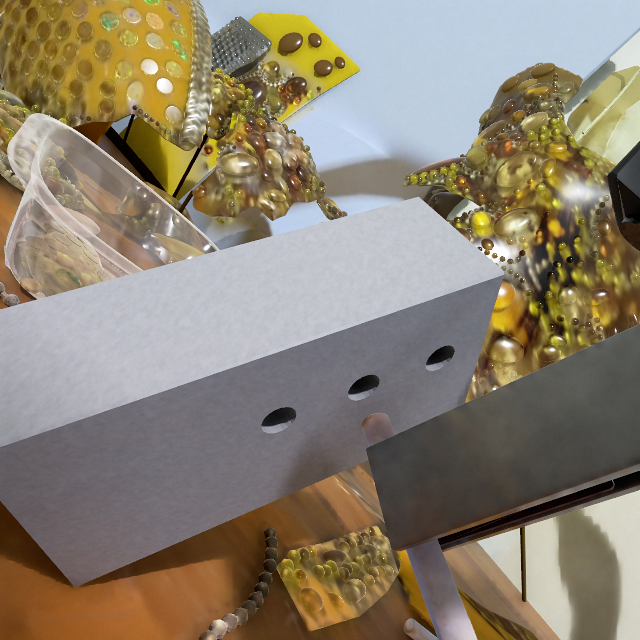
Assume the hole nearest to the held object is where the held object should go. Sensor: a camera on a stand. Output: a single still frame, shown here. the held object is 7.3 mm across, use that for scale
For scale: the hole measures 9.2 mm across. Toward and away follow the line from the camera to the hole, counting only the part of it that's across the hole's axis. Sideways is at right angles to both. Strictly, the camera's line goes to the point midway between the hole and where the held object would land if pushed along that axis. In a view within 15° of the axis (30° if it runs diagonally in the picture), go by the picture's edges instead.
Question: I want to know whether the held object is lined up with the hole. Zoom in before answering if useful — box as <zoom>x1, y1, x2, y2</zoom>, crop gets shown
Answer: <zoom>320, 350, 420, 450</zoom>
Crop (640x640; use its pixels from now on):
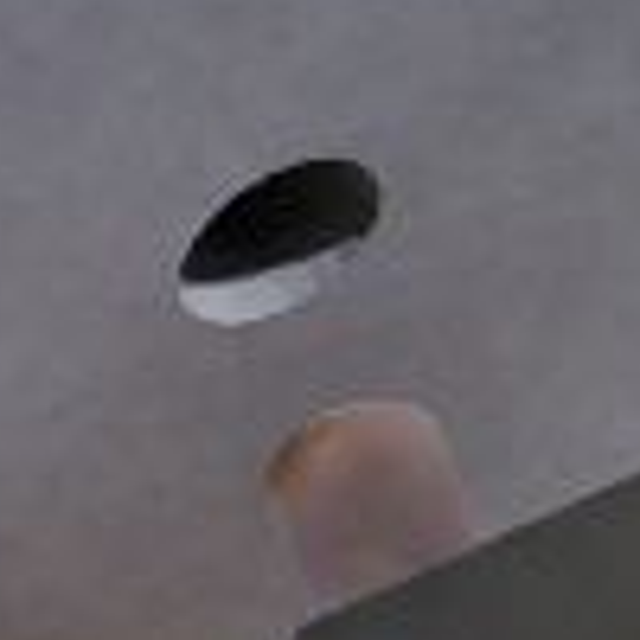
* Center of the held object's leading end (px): (346, 444)
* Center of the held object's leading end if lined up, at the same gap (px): (365, 368)
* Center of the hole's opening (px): (280, 242)

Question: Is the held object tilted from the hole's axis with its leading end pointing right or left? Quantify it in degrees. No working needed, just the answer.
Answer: 12° right

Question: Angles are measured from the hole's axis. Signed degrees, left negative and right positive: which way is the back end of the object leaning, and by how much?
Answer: -12°
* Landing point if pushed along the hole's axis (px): (263, 319)
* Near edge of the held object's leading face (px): (322, 410)

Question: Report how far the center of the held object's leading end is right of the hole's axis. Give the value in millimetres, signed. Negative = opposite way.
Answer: -2.3

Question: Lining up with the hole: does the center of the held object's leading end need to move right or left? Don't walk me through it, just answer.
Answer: Right

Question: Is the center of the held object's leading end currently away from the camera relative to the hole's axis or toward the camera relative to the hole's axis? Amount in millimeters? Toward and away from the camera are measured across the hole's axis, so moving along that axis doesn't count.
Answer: 4.2 mm away
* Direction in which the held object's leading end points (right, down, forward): [-0.27, -0.75, 0.60]
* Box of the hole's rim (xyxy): [178, 157, 380, 323]
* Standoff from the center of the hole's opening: 6.8 mm
